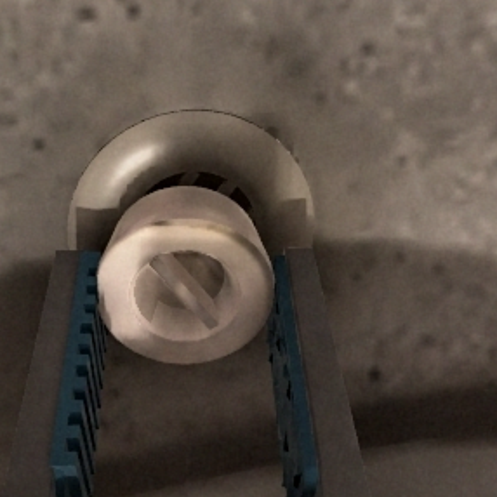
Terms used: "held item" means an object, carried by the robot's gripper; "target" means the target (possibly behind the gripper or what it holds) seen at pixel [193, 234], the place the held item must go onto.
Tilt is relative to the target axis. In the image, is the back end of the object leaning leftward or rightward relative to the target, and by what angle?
Leftward, 5.9°
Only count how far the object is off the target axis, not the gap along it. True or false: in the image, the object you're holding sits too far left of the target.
True
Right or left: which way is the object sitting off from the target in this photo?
left
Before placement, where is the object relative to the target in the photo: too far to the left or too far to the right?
It's too far to the left.
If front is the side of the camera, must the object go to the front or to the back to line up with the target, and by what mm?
To the back, 0.8 mm.
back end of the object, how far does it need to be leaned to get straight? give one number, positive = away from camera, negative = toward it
-8.6°
